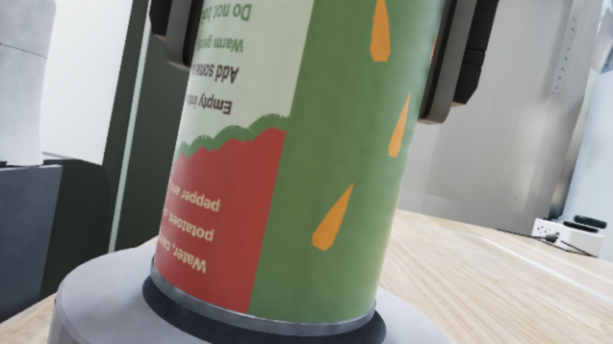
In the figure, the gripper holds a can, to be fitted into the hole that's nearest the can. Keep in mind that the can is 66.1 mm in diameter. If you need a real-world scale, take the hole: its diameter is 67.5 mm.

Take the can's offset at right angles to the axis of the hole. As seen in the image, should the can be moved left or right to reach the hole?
Right

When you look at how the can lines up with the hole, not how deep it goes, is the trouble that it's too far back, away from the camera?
Yes

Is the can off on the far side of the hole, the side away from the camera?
Yes

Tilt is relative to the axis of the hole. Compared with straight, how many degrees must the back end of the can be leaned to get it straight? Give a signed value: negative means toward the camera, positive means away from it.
+2°

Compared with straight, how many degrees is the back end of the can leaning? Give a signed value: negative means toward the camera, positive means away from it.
-2°
